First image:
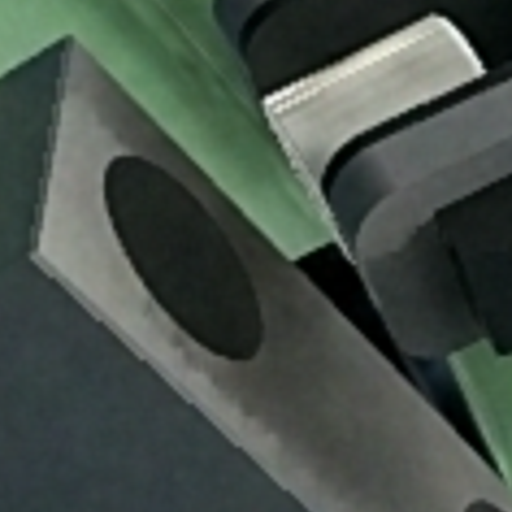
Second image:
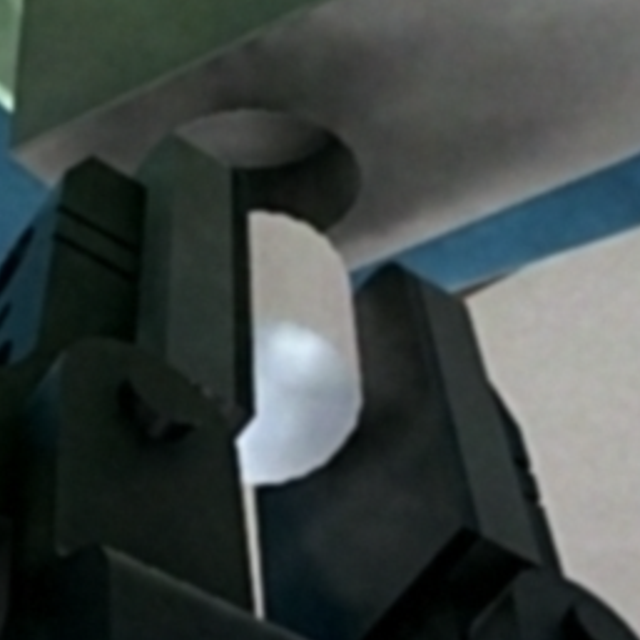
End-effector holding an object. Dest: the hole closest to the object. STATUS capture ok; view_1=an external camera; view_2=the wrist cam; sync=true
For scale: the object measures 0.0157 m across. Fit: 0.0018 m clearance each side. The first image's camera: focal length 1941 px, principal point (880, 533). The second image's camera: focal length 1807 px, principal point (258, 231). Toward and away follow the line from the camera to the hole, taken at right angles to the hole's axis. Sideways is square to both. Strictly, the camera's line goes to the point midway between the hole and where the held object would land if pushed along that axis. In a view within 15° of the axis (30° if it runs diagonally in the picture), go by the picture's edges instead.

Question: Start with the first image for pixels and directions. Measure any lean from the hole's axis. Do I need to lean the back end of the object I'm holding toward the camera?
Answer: Yes.
